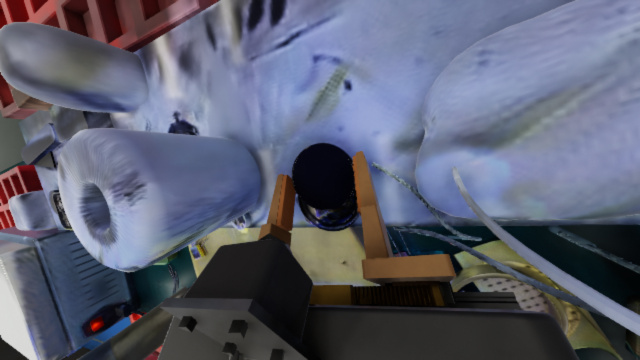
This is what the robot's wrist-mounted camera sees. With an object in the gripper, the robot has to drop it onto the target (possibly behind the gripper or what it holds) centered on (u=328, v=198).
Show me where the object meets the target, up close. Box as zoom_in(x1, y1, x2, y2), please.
zoom_in(240, 70, 440, 270)
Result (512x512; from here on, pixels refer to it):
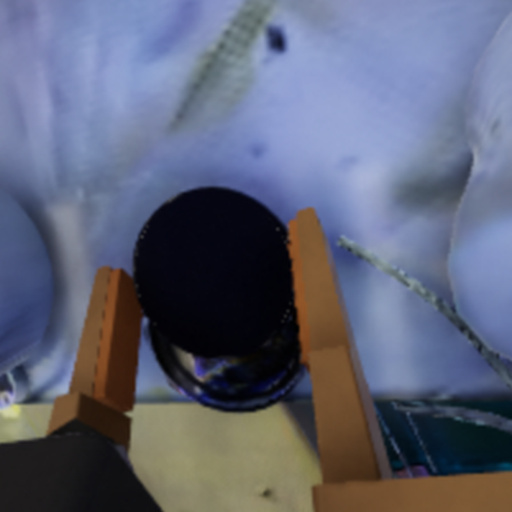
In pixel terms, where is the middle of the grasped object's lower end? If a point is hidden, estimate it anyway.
(213, 274)
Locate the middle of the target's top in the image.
(226, 330)
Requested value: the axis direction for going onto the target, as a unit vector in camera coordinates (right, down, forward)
[0.34, -0.18, 0.92]
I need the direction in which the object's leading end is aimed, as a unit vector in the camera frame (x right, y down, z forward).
[0.33, -0.20, 0.92]
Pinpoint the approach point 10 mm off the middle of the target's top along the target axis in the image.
(215, 340)
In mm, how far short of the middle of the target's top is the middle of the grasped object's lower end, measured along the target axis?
8 mm
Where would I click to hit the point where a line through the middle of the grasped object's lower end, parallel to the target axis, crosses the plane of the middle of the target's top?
(223, 269)
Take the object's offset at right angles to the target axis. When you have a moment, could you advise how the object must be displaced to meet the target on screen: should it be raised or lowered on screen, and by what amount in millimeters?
Lowered, 17 mm
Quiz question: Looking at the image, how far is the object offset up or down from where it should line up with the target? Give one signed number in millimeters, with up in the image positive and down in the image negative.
+17 mm
